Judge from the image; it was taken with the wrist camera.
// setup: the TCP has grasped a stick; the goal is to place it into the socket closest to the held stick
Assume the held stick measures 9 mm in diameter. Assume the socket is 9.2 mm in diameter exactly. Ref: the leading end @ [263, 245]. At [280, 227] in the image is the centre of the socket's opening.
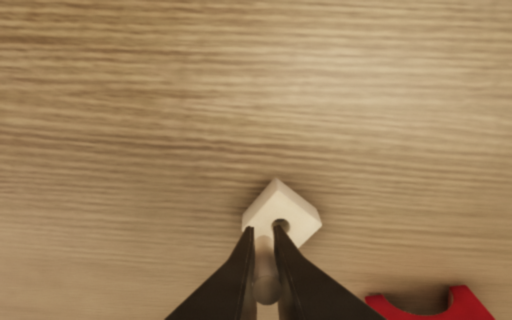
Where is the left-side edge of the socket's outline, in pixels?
[271, 228]

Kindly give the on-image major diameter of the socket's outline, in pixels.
19 px

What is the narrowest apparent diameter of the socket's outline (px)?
16 px

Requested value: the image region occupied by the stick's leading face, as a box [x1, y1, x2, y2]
[253, 234, 274, 255]

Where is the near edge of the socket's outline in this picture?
[279, 219]

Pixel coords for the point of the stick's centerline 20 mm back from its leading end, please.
[264, 259]

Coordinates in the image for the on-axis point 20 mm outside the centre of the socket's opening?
[283, 251]

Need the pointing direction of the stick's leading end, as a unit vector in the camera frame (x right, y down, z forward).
[0.01, -0.02, 1.00]

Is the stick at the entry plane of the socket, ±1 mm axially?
No

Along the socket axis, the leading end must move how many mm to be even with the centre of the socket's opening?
20 mm

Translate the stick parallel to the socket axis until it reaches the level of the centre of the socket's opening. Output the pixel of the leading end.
[262, 221]

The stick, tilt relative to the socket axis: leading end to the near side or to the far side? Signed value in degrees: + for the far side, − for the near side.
19

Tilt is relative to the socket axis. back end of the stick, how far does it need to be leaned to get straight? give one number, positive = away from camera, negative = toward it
+19°

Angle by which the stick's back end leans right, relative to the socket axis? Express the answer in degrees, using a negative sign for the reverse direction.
1

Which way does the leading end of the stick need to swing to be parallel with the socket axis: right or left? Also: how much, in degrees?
Right, 1°

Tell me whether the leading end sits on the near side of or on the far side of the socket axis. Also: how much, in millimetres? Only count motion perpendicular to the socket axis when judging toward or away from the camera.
Near side, 4 mm
